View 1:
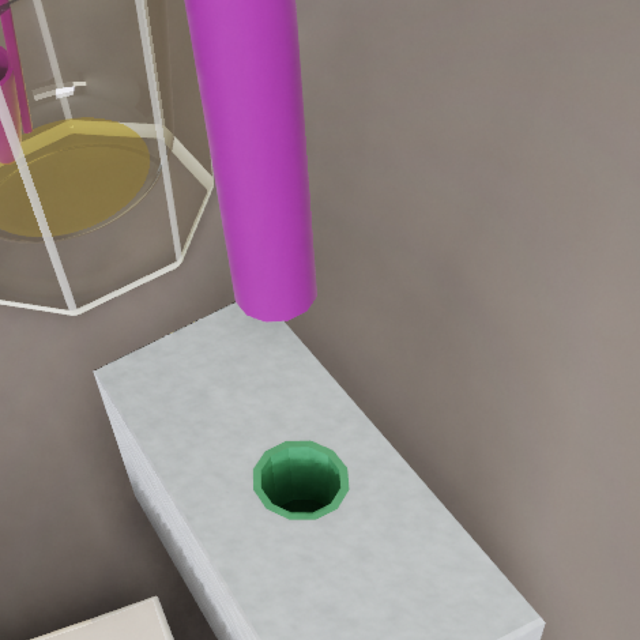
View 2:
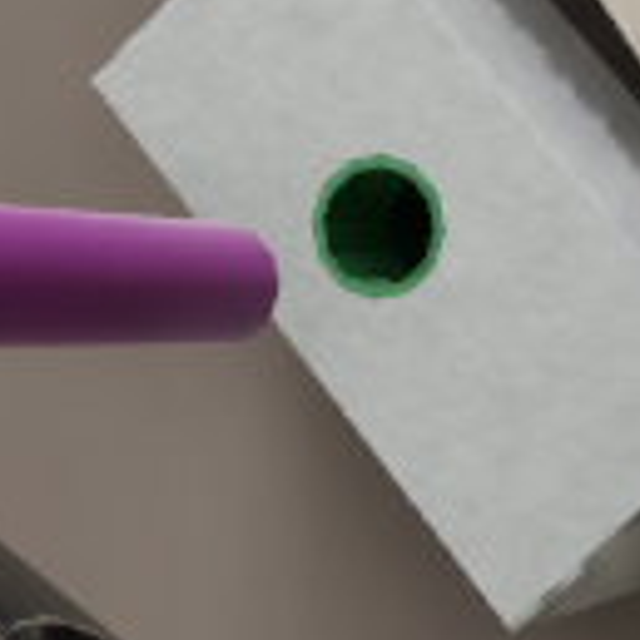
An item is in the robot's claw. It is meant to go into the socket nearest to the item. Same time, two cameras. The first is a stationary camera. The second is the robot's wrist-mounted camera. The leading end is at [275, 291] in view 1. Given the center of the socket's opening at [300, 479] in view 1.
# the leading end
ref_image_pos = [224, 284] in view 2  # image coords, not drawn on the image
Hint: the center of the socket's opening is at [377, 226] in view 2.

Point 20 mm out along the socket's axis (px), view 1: [291, 384]
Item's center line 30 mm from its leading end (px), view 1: [247, 57]
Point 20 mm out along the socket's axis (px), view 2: [268, 223]
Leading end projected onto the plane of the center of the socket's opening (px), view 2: [398, 280]
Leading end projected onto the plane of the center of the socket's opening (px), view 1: [291, 448]

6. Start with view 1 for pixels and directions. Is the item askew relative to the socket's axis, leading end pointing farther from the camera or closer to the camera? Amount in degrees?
Farther, 1 degree

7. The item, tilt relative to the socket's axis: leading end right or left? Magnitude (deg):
Right, 1 degree

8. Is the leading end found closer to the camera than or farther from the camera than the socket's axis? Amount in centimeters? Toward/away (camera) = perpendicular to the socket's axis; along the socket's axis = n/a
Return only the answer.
Farther, 0.5 cm

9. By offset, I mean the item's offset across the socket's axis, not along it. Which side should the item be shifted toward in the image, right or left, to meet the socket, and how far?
Right, 1 mm
